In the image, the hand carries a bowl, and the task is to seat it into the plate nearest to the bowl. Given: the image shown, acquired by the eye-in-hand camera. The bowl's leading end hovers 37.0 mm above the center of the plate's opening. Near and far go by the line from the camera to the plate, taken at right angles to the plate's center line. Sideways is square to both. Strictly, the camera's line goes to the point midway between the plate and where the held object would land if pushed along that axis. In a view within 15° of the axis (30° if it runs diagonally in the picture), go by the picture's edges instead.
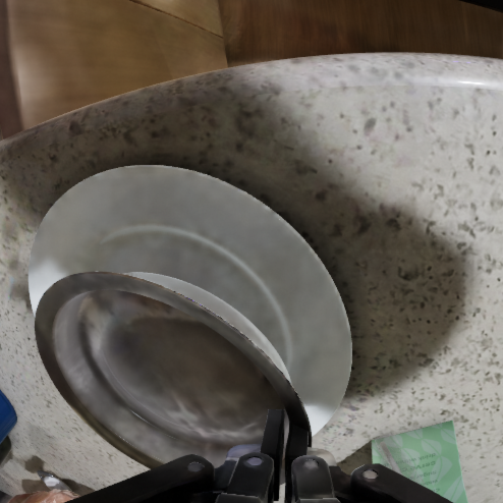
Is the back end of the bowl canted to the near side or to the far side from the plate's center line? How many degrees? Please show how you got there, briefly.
Leading end at [177, 373]
20 mm back along its center line: [159, 403]
If it were straight, that would be at [161, 401]
The difference has a component of 2.2 px to the far side
At about 1.27 px/mm, that's 2.2 / 1.27 = 1.7 mm
Its back end leans asin(1.7 / 20) = 5° that way, so its leading end points to the near side
Answer: Far side, 5 degrees
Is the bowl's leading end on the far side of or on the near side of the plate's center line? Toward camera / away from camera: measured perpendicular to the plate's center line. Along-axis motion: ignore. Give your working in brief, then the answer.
Leading end at [177, 373], plate at [160, 345]
Gap along the axis ≈ 37.0 mm
Pushed straight in, it lands at [202, 331]
Its miss has a component of 35.0 px to the near side
Scale that way ≈ 1.21 px/mm
Offset = 35.0 / 1.21 = 28.9 mm
Answer: Near side
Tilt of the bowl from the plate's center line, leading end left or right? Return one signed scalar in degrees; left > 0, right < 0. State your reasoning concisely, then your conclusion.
Leading end at [177, 373]
20 mm back along its center line: [159, 403]
If it were straight, that would be at [161, 401]
The difference has a component of 0.8 px left
At about 2.19 px/mm, that's 0.8 / 2.19 = 0.4 mm
Its back end leans asin(0.4 / 20) = 1° that way, so its leading end points right
Answer: -1
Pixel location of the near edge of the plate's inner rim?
[245, 210]
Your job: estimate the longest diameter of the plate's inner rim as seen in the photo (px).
324 px
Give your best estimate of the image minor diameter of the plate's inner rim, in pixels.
242 px
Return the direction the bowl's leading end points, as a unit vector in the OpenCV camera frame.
[0.28, -0.55, 0.78]
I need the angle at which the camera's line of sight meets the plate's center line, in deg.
46 degrees
